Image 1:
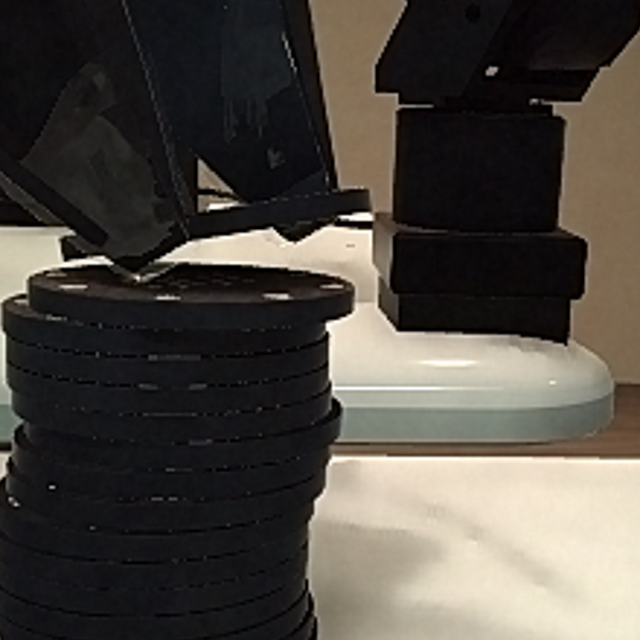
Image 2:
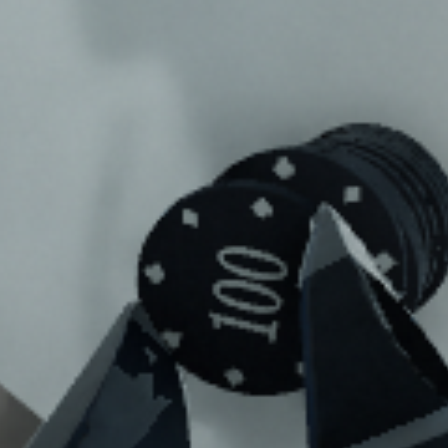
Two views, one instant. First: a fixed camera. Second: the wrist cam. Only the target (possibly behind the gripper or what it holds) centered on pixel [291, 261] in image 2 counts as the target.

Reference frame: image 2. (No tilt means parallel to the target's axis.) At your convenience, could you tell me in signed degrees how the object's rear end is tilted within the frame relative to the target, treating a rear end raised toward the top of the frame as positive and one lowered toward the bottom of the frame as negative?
-10°
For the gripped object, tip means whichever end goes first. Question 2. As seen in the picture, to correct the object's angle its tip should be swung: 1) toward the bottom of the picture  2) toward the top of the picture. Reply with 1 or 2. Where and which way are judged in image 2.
1
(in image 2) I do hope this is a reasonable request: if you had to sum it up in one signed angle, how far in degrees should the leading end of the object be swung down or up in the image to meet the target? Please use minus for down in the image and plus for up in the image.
-10°
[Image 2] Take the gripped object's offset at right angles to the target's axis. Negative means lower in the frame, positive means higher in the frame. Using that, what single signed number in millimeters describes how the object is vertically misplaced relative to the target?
-3.5 mm
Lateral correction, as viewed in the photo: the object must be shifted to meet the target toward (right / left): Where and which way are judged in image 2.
Right
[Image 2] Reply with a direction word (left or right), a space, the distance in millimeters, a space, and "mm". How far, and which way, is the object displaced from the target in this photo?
left 5.5 mm
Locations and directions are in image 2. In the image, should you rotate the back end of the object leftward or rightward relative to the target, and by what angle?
Leftward, 7°
